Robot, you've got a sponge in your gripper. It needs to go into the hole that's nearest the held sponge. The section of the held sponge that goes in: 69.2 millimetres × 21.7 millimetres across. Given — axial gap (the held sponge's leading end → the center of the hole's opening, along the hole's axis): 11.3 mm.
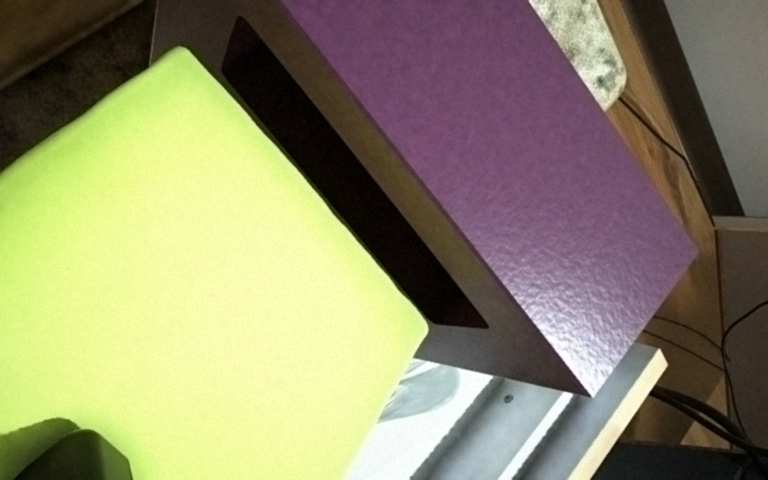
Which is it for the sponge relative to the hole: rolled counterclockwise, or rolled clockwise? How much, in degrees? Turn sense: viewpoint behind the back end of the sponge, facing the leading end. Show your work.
Across its leading end, its midline runs from x=165, y=70 to x=401, y=326
Matched to the hole, that would run from x=161, y=76 to x=407, y=325
So it's rolled about 4° clockwise
So: Clockwise, 4°
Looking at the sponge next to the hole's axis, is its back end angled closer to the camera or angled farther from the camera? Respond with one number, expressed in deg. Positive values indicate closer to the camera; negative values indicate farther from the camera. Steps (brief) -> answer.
If it were straight, the sponge would be seen about 74° from end-on
It's seen about 55° from end-on
Its back end leans 74 - 55 = 19° closer to the camera, so its leading end points farther from the camera
So: 19
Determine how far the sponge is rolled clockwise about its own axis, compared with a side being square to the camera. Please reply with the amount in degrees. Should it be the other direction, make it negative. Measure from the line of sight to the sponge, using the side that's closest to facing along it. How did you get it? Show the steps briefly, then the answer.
Across its leading end, its midline runs from x=165, y=70 to x=401, y=326
Square to the camera, that would run from x=155, y=89 to x=420, y=319
So it's rolled about 11° clockwise
So: 11
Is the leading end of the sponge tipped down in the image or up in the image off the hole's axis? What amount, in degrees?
Up, 6°
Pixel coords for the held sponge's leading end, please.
x=293, y=209
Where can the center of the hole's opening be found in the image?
x=351, y=193
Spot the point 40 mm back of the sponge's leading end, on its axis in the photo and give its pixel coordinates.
x=151, y=370
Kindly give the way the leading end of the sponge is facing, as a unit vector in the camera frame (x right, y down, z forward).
[0.45, -0.65, 0.62]
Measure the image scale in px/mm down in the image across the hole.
5.0
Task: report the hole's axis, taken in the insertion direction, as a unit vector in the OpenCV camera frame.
[0.67, -0.65, 0.36]
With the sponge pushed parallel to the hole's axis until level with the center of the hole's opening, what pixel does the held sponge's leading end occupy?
x=334, y=174
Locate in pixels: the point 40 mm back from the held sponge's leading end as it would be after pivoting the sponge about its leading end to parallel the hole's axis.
x=123, y=358
